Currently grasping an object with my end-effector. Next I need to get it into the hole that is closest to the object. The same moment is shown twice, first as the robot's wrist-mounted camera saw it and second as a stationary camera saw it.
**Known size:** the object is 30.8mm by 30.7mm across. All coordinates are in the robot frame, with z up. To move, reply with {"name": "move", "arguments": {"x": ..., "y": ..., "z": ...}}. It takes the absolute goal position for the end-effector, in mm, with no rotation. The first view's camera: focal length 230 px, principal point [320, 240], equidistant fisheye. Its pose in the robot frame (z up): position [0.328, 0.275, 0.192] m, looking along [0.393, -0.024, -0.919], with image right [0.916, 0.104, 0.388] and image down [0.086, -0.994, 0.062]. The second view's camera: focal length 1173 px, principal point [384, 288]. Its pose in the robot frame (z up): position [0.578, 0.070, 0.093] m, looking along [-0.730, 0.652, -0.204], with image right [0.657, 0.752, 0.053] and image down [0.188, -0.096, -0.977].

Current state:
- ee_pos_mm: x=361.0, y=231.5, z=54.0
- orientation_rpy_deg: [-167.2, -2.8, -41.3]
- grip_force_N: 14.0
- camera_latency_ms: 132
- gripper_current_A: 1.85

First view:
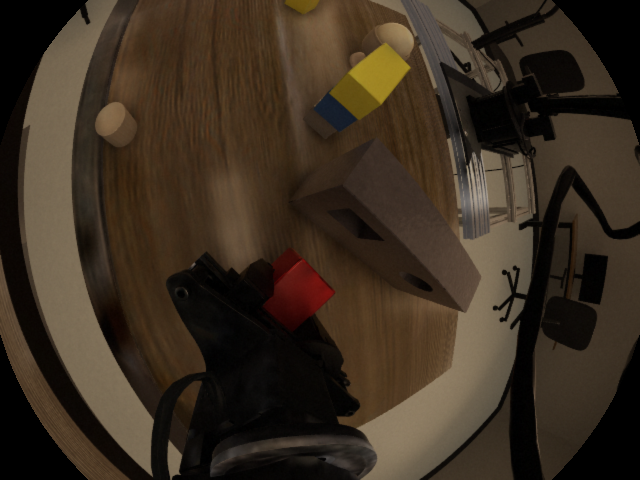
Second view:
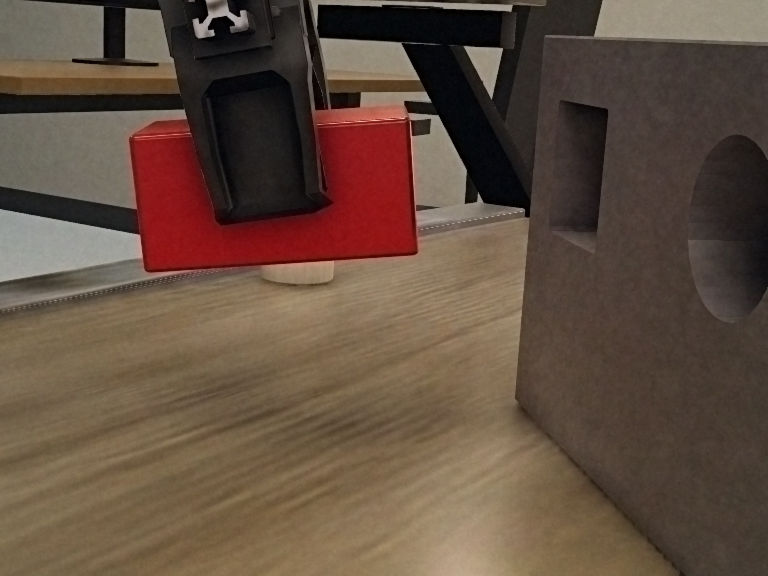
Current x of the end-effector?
361.0 mm
